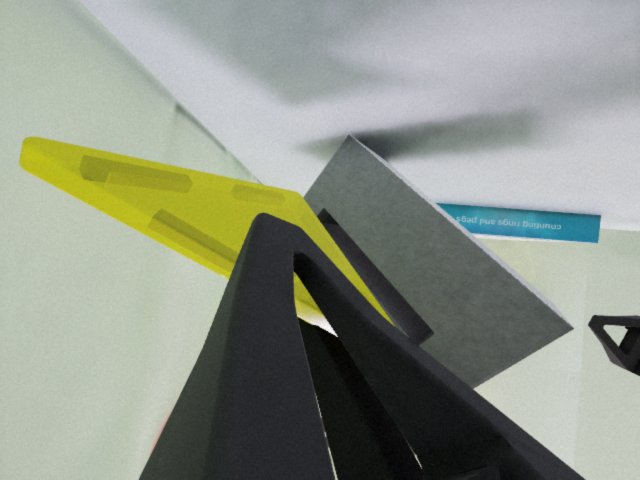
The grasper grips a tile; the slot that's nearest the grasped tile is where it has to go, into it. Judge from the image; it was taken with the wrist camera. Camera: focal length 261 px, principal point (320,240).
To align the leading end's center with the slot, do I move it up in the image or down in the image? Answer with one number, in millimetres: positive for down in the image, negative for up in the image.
0.1
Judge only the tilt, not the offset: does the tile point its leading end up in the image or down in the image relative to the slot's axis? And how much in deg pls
Up, 3°
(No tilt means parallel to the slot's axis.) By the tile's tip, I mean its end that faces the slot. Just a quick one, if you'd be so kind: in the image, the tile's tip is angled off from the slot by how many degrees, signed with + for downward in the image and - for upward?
-3°
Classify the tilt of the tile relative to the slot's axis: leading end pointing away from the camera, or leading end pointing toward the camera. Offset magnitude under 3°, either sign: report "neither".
neither
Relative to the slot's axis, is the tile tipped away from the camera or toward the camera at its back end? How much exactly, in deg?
Toward, 2°
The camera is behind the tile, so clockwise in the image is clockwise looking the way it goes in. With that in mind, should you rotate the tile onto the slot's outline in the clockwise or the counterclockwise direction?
Rotate it in the counterclockwise direction.
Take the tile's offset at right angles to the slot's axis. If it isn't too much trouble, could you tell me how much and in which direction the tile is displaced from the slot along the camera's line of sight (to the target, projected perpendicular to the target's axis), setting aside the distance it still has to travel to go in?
8.1 mm toward the camera
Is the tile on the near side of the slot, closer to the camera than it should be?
Yes
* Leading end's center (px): (347,271)
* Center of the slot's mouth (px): (364,268)
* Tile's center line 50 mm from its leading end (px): (222,303)
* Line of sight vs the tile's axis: 29°
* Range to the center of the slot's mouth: 12.2 cm
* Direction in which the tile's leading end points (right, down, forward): [0.55, -0.02, 0.83]
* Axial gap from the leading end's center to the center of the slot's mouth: 30.3 mm
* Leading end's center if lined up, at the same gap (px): (328,274)
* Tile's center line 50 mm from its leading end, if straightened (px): (216,289)
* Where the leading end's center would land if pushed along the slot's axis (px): (381,266)
